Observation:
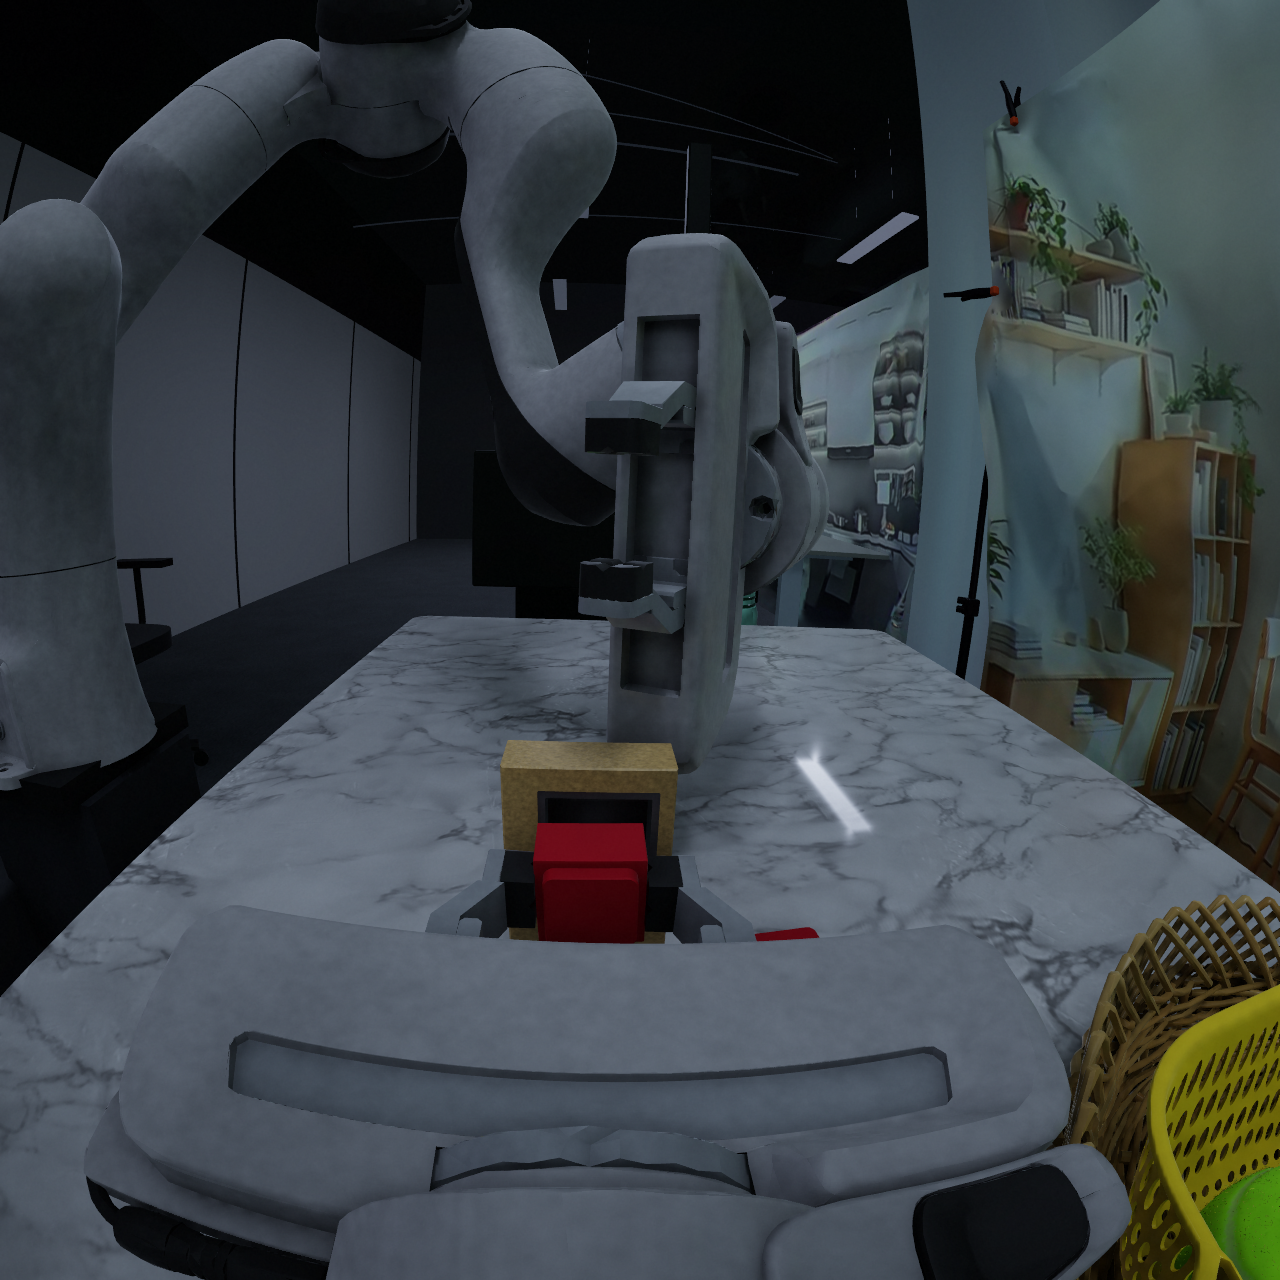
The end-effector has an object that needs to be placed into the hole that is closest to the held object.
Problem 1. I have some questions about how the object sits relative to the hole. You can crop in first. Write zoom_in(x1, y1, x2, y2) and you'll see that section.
zoom_in(480, 770, 700, 990)
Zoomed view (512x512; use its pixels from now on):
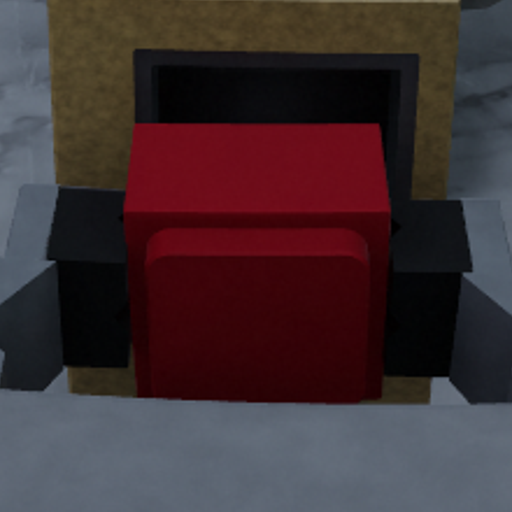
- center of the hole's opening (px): (274, 173)
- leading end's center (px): (257, 219)
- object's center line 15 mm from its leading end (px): (258, 290)
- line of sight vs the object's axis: 37 degrees
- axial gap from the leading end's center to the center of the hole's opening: 12 mm
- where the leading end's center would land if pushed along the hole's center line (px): (257, 172)
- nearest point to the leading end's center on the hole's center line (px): (275, 221)
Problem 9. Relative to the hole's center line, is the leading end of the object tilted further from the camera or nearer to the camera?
nearer
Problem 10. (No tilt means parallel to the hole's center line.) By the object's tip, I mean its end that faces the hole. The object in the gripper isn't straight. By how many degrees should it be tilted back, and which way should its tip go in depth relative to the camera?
4°, tip away from the camera
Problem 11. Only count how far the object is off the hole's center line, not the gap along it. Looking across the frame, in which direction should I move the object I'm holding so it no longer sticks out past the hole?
To the right.
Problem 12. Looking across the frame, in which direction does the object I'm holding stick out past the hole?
To the left.
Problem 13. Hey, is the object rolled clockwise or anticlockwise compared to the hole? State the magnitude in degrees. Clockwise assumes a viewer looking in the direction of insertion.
1 degree anticlockwise
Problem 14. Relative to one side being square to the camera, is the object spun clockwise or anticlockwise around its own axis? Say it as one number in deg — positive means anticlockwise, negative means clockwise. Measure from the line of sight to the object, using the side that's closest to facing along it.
0
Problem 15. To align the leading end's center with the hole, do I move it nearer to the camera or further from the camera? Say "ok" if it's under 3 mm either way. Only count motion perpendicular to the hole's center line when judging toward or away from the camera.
ok
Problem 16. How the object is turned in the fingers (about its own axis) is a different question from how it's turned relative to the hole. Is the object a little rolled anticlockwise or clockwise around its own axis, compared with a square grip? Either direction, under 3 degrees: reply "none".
none
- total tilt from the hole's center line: 4 degrees
